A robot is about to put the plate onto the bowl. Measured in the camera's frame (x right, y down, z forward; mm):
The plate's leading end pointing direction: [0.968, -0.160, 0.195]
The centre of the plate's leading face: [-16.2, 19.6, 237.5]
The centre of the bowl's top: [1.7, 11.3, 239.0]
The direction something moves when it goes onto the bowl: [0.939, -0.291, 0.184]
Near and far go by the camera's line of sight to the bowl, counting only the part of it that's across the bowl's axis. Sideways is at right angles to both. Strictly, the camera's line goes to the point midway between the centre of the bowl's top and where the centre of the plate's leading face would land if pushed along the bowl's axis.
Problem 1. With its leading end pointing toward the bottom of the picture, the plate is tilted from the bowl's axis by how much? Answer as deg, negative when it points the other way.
8

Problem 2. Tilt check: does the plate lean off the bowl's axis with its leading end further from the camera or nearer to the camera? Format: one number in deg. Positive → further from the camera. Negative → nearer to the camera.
1

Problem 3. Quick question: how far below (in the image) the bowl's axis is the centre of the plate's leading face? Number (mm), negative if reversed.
2.5

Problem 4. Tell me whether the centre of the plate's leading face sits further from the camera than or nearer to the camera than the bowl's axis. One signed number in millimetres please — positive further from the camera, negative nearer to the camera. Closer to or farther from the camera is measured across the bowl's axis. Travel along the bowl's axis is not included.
2.2
